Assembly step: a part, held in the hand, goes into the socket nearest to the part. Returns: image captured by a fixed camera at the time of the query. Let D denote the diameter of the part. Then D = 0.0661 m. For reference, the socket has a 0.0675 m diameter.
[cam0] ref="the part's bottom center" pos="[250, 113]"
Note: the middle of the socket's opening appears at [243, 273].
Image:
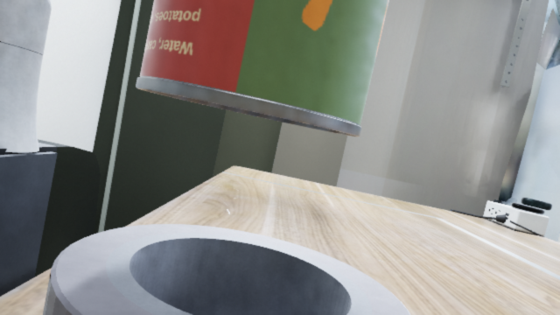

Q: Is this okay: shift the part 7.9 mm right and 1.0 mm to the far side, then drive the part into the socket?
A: Yes. It's already straight, so go ahead.
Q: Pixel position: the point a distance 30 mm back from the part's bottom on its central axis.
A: [271, 14]
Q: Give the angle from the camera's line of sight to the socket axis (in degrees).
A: 70 degrees
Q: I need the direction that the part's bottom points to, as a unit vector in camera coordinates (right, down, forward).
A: [-0.21, 0.97, 0.07]
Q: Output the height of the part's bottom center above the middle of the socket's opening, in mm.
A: 48.8 mm
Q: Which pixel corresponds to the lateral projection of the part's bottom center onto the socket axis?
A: [276, 119]
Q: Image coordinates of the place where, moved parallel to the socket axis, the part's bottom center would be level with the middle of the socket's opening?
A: [218, 269]
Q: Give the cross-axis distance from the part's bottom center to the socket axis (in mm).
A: 8.0 mm
